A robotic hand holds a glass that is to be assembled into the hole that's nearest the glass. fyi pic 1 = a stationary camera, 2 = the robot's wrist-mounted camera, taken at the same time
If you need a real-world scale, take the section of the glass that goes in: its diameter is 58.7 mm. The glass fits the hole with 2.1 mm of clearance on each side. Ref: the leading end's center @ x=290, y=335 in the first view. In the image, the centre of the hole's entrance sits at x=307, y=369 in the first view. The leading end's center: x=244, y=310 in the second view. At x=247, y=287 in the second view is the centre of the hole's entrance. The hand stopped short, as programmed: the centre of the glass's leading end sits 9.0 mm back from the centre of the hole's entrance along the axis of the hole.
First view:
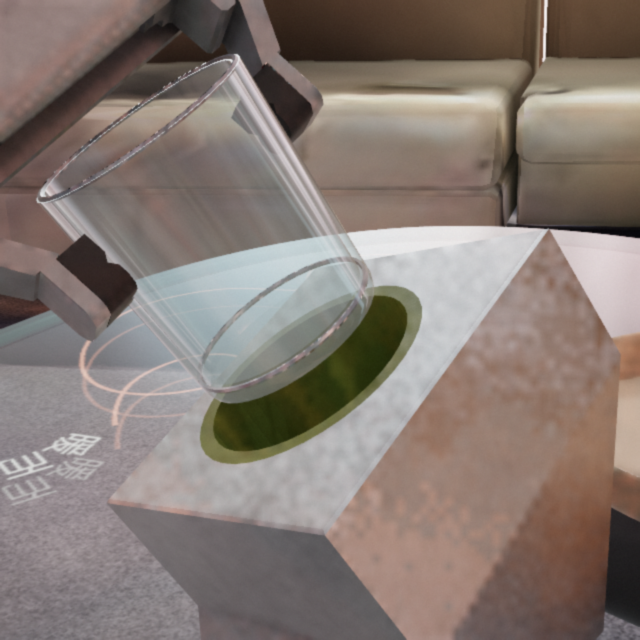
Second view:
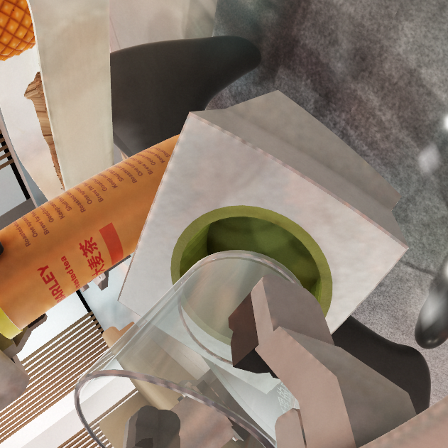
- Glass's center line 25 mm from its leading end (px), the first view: x=239, y=265
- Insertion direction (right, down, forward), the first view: [0.54, 0.76, 0.37]
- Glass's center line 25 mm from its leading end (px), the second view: x=225, y=349
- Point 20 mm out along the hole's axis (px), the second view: x=233, y=314
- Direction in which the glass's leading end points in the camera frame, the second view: [0.38, -0.44, 0.82]
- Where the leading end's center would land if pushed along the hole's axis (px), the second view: x=249, y=298
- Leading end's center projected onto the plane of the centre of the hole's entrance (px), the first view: x=308, y=359

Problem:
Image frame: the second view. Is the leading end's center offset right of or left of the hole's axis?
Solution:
Right

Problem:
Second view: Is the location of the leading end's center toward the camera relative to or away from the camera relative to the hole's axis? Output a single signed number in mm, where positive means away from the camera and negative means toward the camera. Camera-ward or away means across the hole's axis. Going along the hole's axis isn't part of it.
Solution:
4.8

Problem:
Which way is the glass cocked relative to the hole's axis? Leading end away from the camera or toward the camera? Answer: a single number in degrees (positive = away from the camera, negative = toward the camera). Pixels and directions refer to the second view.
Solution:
1
